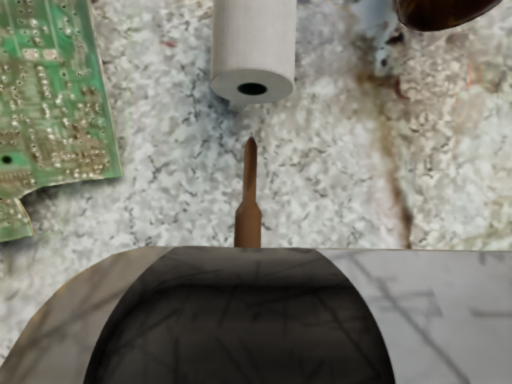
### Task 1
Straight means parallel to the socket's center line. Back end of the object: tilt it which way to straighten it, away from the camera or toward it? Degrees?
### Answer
Away from the camera, 12°
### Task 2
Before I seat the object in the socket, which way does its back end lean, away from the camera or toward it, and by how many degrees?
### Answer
Toward the camera, by 12 degrees.
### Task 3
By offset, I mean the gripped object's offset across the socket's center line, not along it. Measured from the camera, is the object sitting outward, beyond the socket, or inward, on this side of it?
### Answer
Inward
